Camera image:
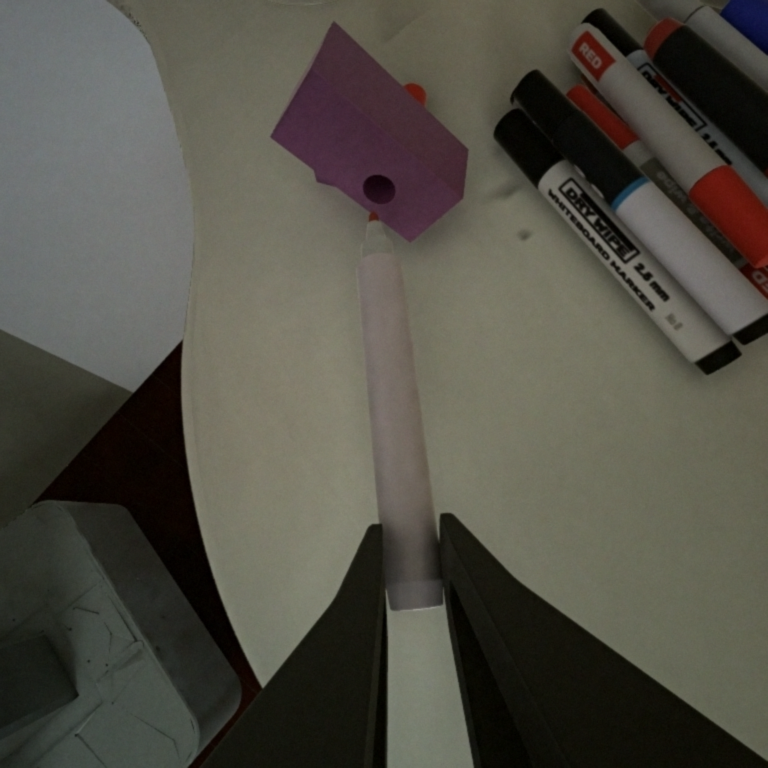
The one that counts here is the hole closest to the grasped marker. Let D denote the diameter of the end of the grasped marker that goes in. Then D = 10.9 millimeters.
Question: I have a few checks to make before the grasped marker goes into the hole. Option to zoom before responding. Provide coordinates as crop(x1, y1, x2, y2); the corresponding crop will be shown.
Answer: crop(260, 120, 460, 320)
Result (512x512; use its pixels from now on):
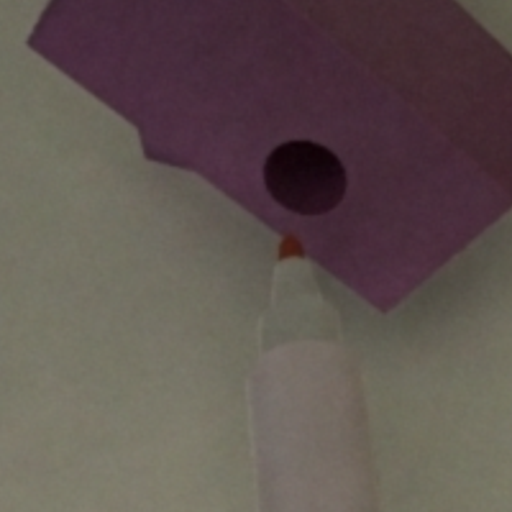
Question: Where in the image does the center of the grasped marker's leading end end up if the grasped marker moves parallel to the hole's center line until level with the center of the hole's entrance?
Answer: (305, 174)
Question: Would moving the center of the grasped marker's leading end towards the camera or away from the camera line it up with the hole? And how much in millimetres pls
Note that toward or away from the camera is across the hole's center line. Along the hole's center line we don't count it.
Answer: 0.7 mm away
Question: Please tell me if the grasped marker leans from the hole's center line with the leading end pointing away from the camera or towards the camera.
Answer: towards
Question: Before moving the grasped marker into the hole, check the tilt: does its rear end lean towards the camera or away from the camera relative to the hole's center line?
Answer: away
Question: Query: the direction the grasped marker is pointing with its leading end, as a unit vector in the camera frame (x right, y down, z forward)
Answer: [-0.09, -0.91, 0.39]
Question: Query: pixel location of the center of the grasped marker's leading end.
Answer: (289, 236)
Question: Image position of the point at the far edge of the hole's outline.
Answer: (296, 213)
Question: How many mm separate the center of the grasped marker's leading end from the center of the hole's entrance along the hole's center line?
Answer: 13.1 mm
